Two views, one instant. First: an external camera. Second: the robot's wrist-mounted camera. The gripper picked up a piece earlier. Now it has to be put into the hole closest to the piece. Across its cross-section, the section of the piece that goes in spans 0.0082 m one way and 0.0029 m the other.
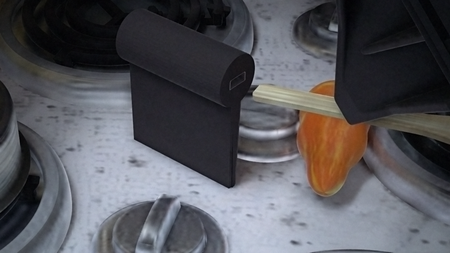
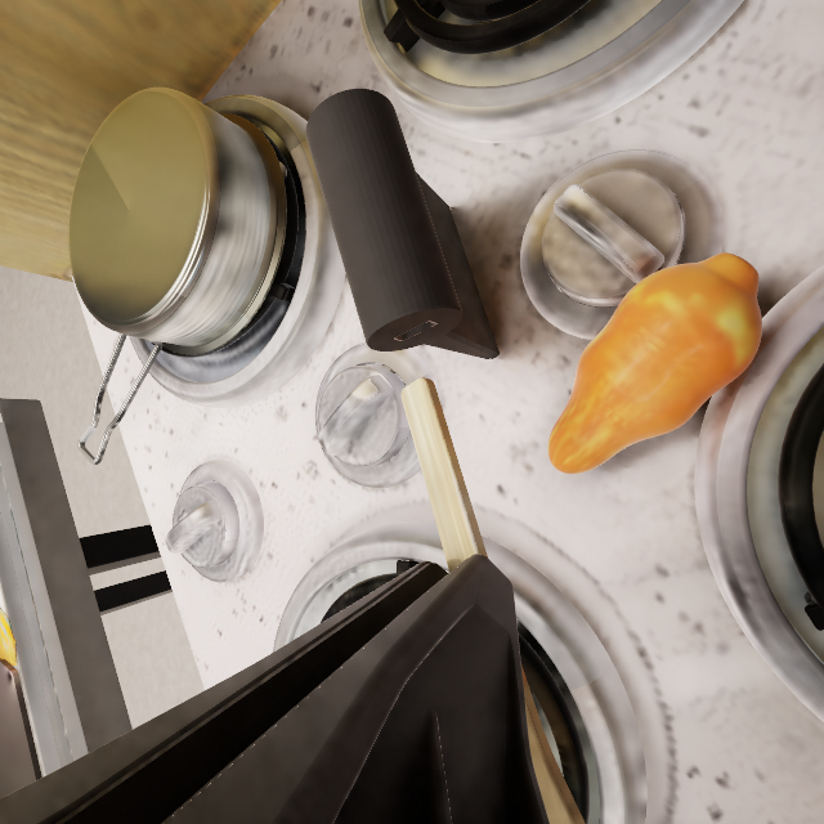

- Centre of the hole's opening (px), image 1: (237, 80)
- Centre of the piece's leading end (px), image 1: (256, 91)
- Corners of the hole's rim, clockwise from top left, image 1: (230, 81), (244, 71), (244, 80), (230, 89)
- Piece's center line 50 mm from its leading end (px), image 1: (372, 114)
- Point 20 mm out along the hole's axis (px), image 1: (278, 98)
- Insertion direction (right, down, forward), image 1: [-0.78, -0.38, 0.50]
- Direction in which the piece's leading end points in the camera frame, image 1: [-0.82, -0.18, 0.54]
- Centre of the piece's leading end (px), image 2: (415, 384)
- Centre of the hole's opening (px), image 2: (415, 331)
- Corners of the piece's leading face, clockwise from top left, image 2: (398, 391), (423, 374), (432, 377), (407, 393)
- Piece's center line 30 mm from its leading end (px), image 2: (453, 513)
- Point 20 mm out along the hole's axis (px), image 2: (441, 413)
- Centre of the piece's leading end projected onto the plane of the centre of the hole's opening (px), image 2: (400, 335)
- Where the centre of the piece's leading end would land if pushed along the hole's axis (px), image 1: (232, 80)

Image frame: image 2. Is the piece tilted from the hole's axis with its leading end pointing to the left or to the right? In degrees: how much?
0 degrees

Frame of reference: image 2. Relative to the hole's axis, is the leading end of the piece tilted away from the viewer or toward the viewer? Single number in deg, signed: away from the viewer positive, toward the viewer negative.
12

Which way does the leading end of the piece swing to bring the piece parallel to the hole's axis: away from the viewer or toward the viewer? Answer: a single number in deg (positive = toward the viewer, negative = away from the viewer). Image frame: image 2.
12

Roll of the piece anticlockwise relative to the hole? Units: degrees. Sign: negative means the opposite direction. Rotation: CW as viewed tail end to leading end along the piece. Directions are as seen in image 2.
10

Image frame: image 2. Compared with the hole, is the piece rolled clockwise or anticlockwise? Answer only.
Anticlockwise

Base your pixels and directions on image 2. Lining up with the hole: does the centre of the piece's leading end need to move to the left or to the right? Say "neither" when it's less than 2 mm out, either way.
Right

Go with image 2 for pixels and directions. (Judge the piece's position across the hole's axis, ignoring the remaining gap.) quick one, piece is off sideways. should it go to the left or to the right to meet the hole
to the right
